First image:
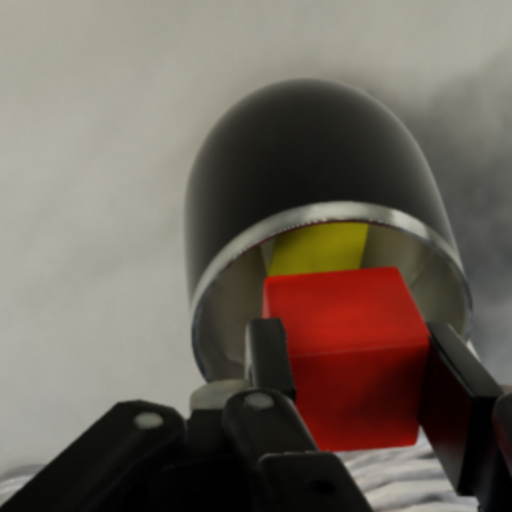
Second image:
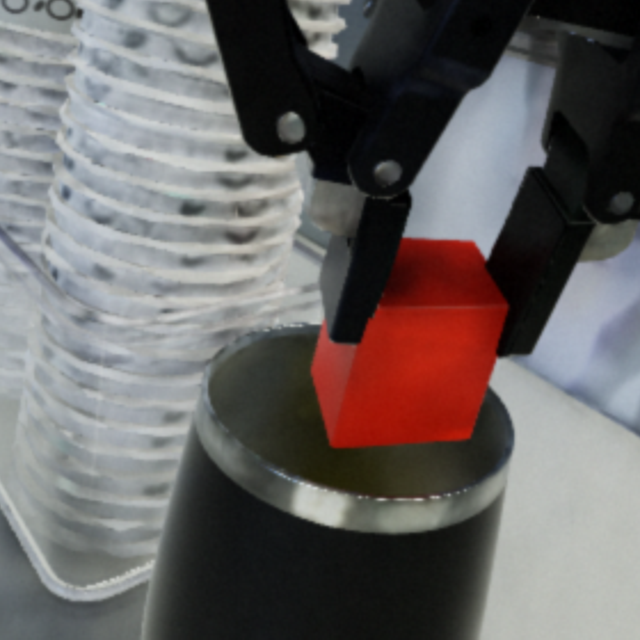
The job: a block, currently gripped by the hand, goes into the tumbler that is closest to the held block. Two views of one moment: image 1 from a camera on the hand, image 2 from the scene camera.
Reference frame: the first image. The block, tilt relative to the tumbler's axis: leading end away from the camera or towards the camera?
Away

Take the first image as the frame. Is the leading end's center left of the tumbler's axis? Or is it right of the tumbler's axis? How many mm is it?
Left, 0.3 mm

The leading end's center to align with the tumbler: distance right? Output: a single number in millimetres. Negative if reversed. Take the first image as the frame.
+0.3

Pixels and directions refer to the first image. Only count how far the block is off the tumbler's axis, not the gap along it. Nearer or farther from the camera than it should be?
nearer
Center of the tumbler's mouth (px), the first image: (331, 335)
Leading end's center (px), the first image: (326, 315)
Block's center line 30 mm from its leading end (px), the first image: (342, 389)
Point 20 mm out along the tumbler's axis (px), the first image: (341, 385)
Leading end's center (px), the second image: (387, 405)
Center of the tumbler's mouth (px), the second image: (359, 396)
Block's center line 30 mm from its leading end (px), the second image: (415, 293)
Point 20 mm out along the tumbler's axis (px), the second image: (375, 324)
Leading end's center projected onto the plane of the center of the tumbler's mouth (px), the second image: (383, 422)
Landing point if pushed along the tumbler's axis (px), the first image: (324, 304)
